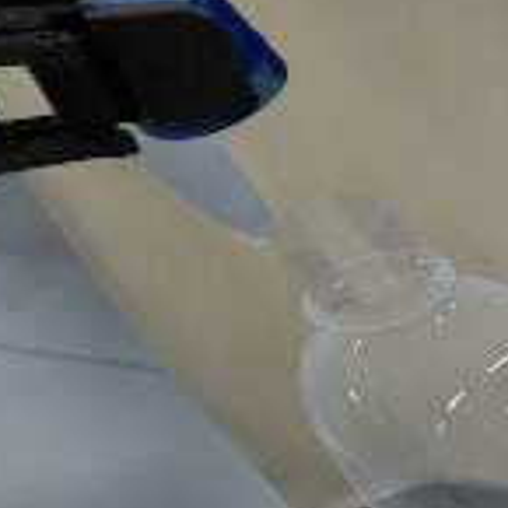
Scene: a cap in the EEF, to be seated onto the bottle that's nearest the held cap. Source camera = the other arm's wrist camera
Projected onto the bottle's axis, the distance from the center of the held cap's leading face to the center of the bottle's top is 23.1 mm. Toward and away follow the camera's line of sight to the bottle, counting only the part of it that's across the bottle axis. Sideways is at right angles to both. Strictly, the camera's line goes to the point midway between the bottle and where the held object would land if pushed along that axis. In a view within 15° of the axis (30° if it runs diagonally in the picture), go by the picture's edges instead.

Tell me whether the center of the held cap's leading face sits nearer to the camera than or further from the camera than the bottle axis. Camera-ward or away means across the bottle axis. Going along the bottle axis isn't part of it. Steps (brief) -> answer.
Bottom at x=215, y=97, bottle at x=325, y=220
Gap along the axis ≈ 23.1 mm
Pushed straight on, it lands at x=306, y=211
Its miss has a component of 14.8 px further from the camera
Scale that way ≈ 2.28 px/mm
Offset = 14.8 / 2.28 = 6.5 mm
Final answer: Further
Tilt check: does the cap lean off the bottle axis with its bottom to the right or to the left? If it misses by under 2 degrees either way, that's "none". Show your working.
Bottom at x=215, y=97
10 mm back along its center line: x=164, y=45
If it were straight, that would be at x=171, y=43
The difference has a component of 7.2 px to the left
At about 5.61 px/mm, that's 7.2 / 5.61 = 1.3 mm
Its tail end leans asin(1.3 / 10) = 7° that way, so its bottom points to the right
Final answer: Right
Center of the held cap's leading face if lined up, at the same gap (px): x=234, y=105
